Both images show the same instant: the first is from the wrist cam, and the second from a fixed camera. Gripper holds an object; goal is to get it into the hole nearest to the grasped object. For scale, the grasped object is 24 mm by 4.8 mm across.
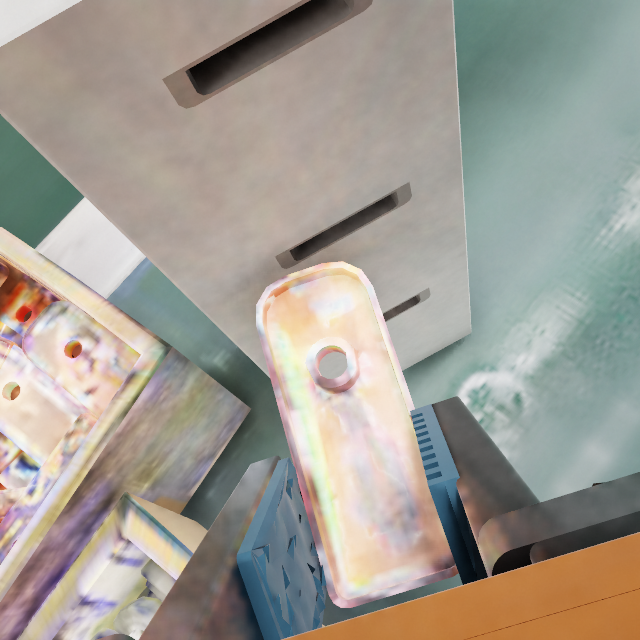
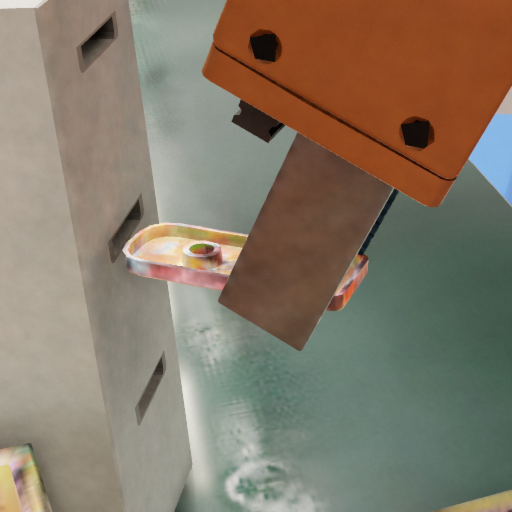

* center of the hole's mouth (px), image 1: (345, 227)
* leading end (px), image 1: (305, 274)
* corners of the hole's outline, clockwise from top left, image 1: (289, 250), (396, 191), (399, 205), (296, 262)
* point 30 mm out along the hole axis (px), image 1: (416, 346)
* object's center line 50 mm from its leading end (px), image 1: (381, 521)
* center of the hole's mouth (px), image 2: (127, 228)
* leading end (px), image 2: (133, 245)
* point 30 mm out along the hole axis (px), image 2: (233, 229)
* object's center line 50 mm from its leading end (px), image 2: (311, 276)
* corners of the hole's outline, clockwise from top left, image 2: (138, 199), (141, 217), (114, 258), (111, 239)
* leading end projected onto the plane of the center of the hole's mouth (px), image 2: (113, 244)
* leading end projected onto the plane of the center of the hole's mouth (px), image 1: (293, 253)

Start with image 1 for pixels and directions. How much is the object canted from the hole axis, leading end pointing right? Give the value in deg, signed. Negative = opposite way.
10.8

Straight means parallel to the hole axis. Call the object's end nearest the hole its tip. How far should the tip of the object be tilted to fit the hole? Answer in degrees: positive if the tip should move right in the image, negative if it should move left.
-10.8°

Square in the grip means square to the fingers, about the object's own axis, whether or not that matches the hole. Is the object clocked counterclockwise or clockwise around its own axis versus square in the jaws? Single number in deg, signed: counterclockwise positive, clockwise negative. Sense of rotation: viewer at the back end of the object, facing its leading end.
-2.5

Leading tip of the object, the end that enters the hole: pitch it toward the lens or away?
Away

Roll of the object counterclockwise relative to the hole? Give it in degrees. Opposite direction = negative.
-1.9
